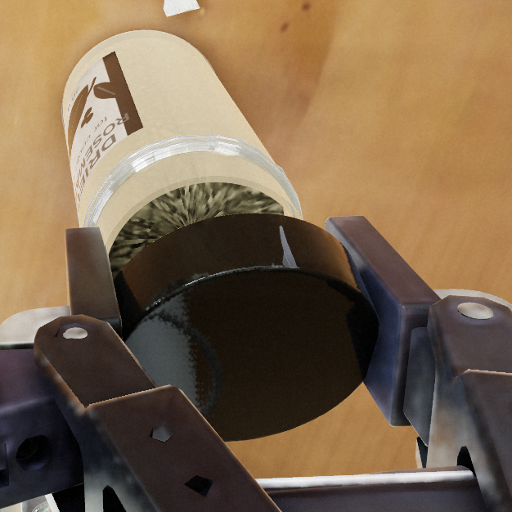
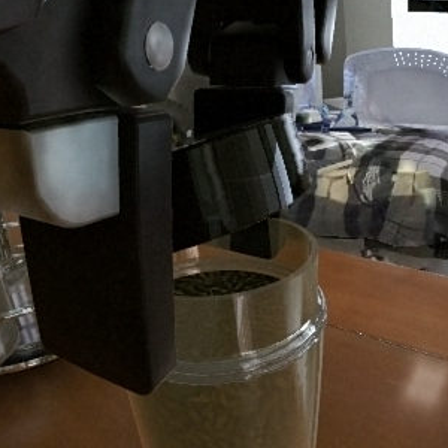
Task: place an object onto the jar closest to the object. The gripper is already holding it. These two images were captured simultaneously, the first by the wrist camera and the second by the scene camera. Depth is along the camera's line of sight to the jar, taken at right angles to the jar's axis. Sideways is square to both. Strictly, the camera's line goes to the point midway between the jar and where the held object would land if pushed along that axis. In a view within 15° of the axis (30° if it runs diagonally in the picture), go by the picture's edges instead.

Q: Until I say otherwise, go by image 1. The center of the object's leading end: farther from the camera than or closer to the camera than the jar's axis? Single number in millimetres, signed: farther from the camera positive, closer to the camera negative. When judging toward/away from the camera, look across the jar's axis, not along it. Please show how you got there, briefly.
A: Image 1: leading end at (229,307), jar at (206,274)
Image 2: leading end at (189,214), jar at (211,247)
Let g be the gap along the axis, d the offset away from image 1's camera, and s the offset to the right in image 1
s ≈ 1.7 mm
In image 1 it looks 6.7 mm out along the axis: 0.55 g + 0.83 d - 0.01 s = 6.7
In image 2 it looks 6.1 mm out along the axis: 0.92 g + 0.06 d - 0.39 s = 6.1
Solving: g = 7.1 mm, d = 3.4 mm
Final answer: 3.4

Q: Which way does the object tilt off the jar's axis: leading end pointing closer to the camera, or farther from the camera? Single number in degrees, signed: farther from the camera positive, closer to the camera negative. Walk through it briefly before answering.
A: If it were straight, the object would be seen about 36° from end-on
It's seen about 50° from end-on
Its tail end leans 50 - 36 = 14° farther from the camera, so its leading end points closer to the camera
Final answer: -14

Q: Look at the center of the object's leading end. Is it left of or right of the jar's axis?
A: right

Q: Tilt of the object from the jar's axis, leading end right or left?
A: right
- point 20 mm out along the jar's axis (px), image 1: (231,339)
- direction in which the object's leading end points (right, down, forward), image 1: [-0.06, -0.62, 0.79]
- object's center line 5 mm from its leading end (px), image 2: (180,188)
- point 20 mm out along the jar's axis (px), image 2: (202,140)
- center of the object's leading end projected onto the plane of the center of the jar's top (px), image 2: (193,251)
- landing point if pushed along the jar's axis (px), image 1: (220,285)

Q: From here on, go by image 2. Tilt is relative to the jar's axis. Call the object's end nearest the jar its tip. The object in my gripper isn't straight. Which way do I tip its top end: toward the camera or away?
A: Toward the camera.
